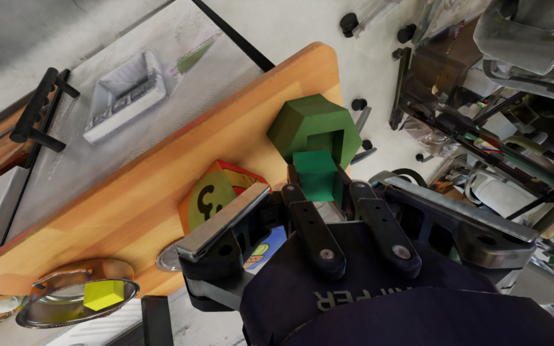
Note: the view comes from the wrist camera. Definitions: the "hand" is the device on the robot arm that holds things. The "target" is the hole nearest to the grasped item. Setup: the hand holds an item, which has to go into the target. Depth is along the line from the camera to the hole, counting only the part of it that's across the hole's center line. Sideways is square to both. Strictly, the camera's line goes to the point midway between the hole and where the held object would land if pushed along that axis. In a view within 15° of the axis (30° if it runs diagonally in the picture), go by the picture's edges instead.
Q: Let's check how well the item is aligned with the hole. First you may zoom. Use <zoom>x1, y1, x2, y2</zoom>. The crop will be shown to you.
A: <zoom>250, 70, 400, 220</zoom>
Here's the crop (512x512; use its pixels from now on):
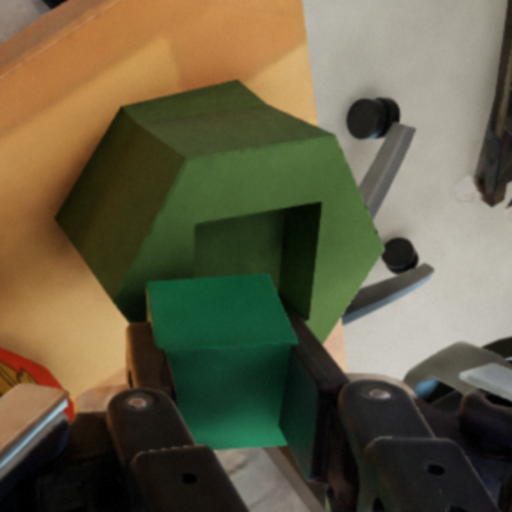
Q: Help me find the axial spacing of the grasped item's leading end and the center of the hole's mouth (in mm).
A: 9.0 mm
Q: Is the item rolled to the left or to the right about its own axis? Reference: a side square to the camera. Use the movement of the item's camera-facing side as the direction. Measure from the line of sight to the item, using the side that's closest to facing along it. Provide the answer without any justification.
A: right
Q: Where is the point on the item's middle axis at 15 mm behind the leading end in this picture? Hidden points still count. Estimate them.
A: [215, 362]
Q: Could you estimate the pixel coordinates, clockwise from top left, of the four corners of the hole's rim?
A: [194, 223], [322, 201], [309, 320], [192, 345]
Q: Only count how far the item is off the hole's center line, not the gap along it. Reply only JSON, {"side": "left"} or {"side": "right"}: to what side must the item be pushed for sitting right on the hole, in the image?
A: {"side": "right"}
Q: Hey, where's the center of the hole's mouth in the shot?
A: [255, 275]
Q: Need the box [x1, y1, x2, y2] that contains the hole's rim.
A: [192, 201, 322, 345]
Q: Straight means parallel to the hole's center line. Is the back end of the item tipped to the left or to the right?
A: left
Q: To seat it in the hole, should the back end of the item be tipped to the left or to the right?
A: right
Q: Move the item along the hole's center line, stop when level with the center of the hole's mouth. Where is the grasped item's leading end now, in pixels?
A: [191, 311]
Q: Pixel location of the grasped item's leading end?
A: [205, 327]
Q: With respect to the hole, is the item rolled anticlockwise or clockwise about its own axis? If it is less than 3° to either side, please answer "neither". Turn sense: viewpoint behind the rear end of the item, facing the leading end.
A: neither
